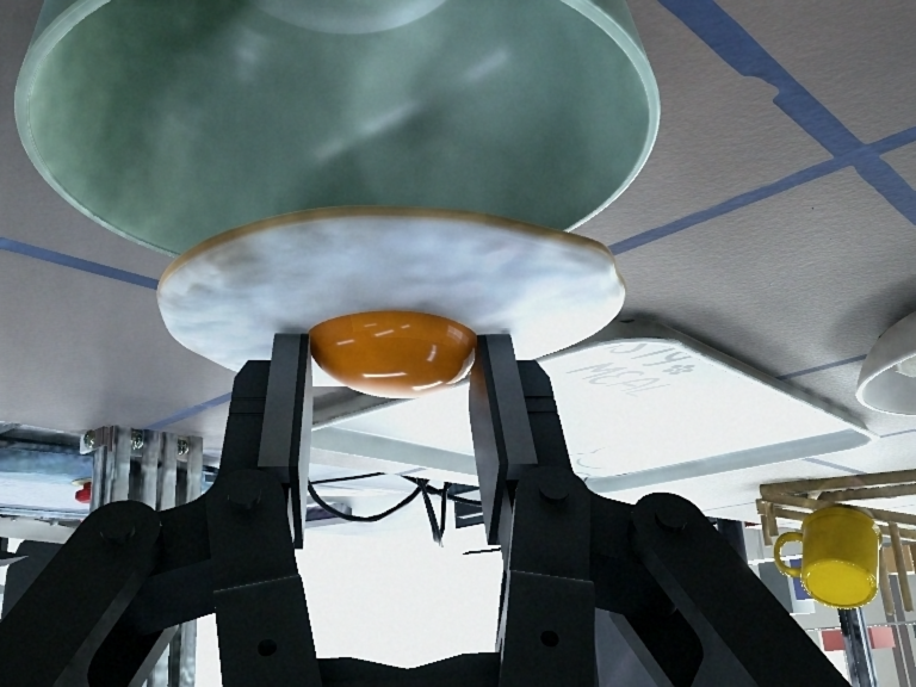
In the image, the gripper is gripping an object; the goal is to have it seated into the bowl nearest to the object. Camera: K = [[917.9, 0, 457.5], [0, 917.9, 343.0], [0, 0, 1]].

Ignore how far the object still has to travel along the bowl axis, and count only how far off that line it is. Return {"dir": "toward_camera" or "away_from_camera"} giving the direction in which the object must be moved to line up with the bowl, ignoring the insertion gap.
{"dir": "toward_camera"}

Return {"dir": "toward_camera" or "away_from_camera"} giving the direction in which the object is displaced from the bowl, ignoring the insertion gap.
{"dir": "away_from_camera"}

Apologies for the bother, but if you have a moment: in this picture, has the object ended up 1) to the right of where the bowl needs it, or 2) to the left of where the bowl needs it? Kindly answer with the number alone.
1

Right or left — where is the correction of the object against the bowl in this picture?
Left
